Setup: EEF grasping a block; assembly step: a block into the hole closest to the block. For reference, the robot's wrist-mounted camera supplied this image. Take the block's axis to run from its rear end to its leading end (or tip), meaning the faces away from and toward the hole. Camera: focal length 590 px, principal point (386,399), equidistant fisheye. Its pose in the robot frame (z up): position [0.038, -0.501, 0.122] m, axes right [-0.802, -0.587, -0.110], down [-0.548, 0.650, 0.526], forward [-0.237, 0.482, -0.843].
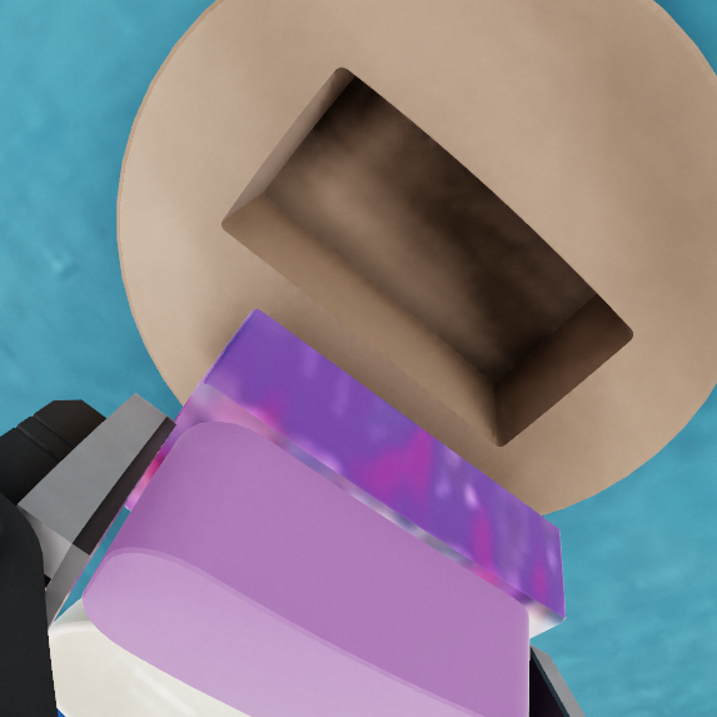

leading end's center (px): (364,484)
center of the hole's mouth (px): (432,275)
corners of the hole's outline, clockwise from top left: (340,63), (636,335), (500,449), (218,225)
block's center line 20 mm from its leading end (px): (339,580)
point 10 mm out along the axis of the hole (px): (429,299)
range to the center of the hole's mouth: 9.3 cm
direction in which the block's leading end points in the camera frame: [0.15, -0.57, 0.80]
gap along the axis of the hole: 13.8 mm
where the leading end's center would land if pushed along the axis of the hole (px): (375,436)
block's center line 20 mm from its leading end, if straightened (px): (344,575)
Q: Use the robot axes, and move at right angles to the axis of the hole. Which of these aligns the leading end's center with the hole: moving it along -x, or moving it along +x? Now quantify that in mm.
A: 10.9 mm +x
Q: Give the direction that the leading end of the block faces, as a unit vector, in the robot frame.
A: [0.00, -0.07, -1.00]
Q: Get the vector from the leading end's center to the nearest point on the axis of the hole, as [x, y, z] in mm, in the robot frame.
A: [10.9, -30.7, 0.0]
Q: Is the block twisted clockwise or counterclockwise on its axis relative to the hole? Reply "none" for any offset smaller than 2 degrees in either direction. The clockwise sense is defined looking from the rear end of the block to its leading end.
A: none
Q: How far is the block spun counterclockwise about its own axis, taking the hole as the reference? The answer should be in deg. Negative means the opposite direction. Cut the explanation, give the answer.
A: 1
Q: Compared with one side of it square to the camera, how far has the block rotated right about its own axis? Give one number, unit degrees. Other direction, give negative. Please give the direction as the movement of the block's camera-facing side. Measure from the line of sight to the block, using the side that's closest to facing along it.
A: 26
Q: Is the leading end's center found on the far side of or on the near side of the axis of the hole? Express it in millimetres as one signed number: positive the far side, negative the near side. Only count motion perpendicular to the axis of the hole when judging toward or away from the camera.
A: 32.3
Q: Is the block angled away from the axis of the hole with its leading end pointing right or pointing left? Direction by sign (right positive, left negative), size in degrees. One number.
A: 2
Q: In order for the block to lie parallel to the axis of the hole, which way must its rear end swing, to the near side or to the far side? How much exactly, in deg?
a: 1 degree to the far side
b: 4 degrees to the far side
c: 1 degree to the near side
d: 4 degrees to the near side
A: d
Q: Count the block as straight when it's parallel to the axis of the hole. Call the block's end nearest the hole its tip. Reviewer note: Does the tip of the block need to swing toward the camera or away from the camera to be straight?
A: The tip needs to swing 4° away from the camera.
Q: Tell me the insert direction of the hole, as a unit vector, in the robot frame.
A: [0.00, 0.00, -1.00]
